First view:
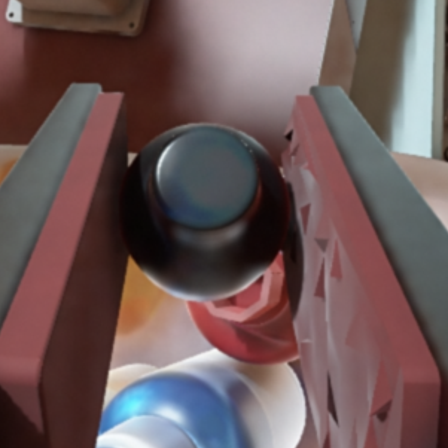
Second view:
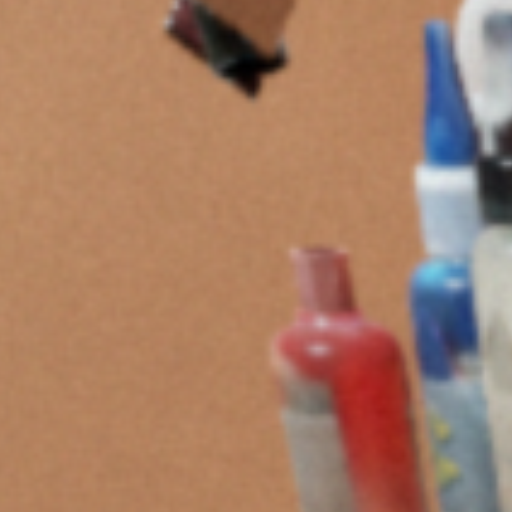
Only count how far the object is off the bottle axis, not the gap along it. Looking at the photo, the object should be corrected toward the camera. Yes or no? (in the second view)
Yes

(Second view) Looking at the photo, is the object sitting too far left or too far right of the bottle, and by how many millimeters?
Too far left, 8 mm

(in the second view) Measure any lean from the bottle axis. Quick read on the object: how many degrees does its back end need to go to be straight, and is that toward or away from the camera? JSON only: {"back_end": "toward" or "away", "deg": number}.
{"back_end": "toward", "deg": 16.7}

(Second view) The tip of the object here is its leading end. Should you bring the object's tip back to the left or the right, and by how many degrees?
The left, 7.7°

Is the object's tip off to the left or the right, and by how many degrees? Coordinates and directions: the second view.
The right, 7.7°
